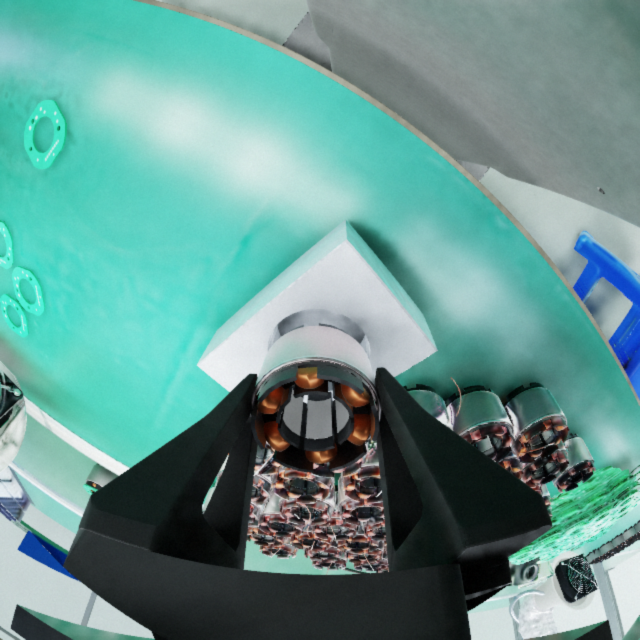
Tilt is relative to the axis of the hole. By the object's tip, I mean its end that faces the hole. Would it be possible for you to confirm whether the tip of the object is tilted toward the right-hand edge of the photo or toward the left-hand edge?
It is tilted toward the left-hand edge.
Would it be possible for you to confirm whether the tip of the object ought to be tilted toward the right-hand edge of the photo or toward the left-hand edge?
It ought to be tilted toward the right-hand edge.
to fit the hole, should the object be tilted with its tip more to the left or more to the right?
right
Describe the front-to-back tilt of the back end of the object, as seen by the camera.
Leaning toward the camera
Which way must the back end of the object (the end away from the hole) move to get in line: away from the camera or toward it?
Away from the camera
